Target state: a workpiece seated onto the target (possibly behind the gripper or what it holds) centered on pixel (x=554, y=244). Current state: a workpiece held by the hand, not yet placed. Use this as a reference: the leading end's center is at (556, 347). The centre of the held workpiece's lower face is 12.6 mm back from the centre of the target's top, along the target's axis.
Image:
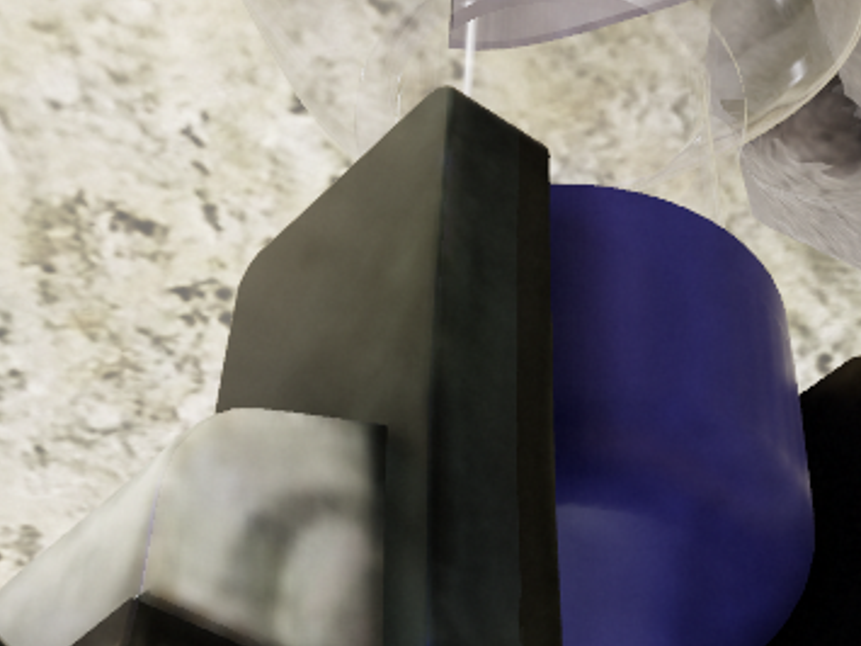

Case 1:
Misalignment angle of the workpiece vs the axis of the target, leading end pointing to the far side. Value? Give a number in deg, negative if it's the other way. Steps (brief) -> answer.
Leading end at (556, 347)
20 mm back along its center line: (561, 613)
If it were straight, that would be at (560, 596)
The difference has a component of 17.6 px to the far side
At about 10.98 px/mm, that's 17.6 / 10.98 = 1.6 mm
Its back end leans asin(1.6 / 20) = 5° that way, so its leading end points to the near side
Final answer: -5

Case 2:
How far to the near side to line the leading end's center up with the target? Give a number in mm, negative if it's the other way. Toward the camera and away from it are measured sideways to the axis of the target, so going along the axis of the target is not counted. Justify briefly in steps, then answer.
Leading end at (556, 347), target at (554, 244)
Gap along the axis ≈ 12.6 mm
Pushed straight on, it lands at (554, 224)
Its miss has a component of 19.4 px to the near side
Scale that way ≈ 10.31 px/mm
Offset = 19.4 / 10.31 = 1.9 mm
Final answer: -1.9

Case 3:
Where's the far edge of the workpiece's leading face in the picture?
(558, 488)

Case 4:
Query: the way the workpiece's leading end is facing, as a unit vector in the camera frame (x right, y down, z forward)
[-0.05, -0.63, 0.77]

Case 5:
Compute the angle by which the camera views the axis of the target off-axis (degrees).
41

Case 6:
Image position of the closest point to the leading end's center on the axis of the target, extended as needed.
(556, 367)

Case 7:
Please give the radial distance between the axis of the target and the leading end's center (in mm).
1.9

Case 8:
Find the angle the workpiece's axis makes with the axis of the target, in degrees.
5
